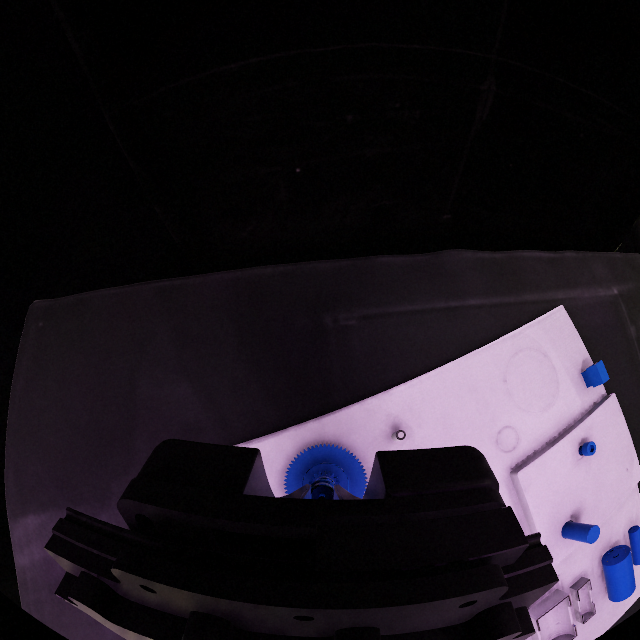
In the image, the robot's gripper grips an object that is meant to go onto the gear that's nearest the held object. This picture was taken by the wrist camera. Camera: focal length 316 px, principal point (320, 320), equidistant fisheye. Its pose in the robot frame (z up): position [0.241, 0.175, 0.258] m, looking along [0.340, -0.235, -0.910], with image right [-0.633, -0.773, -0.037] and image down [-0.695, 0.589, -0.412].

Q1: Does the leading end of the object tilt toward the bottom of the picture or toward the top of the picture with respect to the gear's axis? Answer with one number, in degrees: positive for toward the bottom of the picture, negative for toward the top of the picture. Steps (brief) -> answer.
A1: Leading end at (322, 491)
20 mm back along its center line: (321, 498)
If it were straight, that would be at (321, 496)
The difference has a component of 2.9 px toward the bottom of the picture
At about 1.97 px/mm, that's 2.9 / 1.97 = 1.5 mm
Its back end leans asin(1.5 / 20) = 4° that way, so its leading end points toward the top of the picture
Final answer: -4

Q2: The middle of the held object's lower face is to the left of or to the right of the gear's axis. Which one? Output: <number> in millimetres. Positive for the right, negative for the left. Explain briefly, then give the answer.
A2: Leading end at (322, 491), gear at (323, 488)
Gap along the axis ≈ 32.2 mm
Pushed straight on, it lands at (324, 485)
Its miss has a component of 0.3 px to the right
Scale that way ≈ 1.57 px/mm
Offset = 0.3 / 1.57 = 0.2 mm
Final answer: 0.2

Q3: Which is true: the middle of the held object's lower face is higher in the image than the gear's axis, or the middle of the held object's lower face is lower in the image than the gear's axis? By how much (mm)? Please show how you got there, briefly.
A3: Leading end at (322, 491), gear at (323, 488)
Gap along the axis ≈ 32.2 mm
Pushed straight on, it lands at (324, 485)
Its miss has a component of 3.1 px toward the top of the picture
Scale that way ≈ 1.49 px/mm
Offset = 3.1 / 1.49 = 2.1 mm
Final answer: 2.1 mm higher

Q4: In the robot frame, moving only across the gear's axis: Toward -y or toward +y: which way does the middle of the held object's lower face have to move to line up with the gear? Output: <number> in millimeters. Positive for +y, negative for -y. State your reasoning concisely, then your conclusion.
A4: Move to the right ≈ -0.2 mm, along [-0.63, -0.77, 0.00]
Move toward the bottom of the picture ≈ 2.0 mm, along [-0.77, 0.63, 0.00]
y: -0.2 × -0.77 + 2.0 × 0.63 = 1.4 mm
Final answer: 1.4

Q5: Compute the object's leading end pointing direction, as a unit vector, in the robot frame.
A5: [0.06, -0.04, -1.00]

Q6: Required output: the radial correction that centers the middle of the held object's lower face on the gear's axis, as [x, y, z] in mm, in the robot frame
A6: [-1.5, 1.5, 0.0]

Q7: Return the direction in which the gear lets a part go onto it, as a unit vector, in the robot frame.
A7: [0.00, 0.00, -1.00]
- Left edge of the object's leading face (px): (309, 491)
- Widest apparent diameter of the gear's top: 24 px
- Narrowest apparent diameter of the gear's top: 23 px
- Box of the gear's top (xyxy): [312, 477, 335, 500]
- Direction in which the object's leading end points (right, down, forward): [0.03, 0.34, 0.94]
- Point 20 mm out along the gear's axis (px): (322, 492)
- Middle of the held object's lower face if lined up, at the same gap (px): (322, 495)
